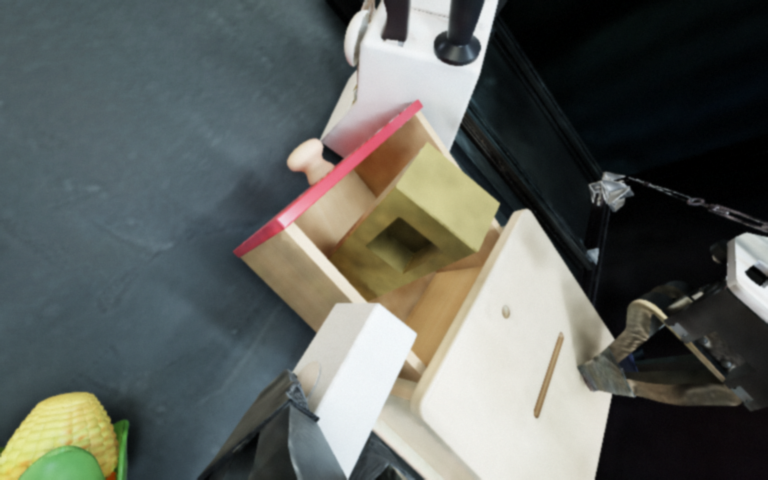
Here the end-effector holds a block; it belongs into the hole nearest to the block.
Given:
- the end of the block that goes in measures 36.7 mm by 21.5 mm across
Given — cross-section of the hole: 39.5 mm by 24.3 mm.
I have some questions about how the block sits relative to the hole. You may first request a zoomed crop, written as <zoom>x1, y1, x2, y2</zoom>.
<zoom>200, 160, 520, 480</zoom>
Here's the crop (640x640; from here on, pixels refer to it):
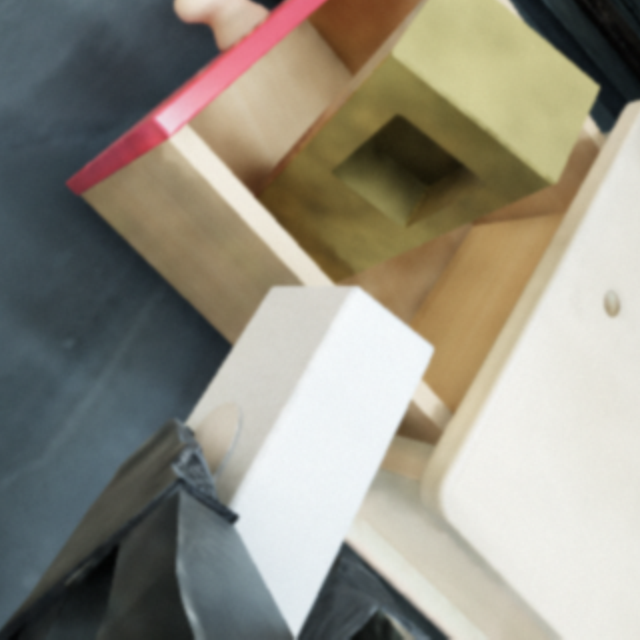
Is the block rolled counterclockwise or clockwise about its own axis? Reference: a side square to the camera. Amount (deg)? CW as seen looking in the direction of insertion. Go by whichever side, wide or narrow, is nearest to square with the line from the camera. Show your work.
Across its leading end, its midline runs from [309, 283] to [384, 341]
Square to the camera, that would run from [302, 287] to [393, 340]
So it's rolled about 27° clockwise
Answer: 27 degrees clockwise
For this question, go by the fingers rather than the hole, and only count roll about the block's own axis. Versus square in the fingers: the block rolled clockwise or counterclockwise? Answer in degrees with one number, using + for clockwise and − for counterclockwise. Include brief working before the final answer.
Across its leading end, its midline runs from [309, 283] to [384, 341]
Square in the fingers, that would run from [313, 284] to [379, 341]
So it's rolled about 9° counterclockwise
Answer: -9
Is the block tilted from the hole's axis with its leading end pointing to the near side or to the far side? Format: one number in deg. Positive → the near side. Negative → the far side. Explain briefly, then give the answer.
If it were straight, the block would be seen about 72° from end-on
It's seen about 75° from end-on
Its back end leans 75 - 72 = 3° to the far side, so its leading end points to the near side
Answer: 3
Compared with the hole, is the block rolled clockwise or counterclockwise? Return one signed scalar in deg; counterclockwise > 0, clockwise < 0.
-12
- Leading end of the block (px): [347, 313]
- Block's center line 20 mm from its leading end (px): [297, 403]
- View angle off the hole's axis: 60 degrees
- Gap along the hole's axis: 34.1 mm
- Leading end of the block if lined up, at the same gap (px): [326, 300]
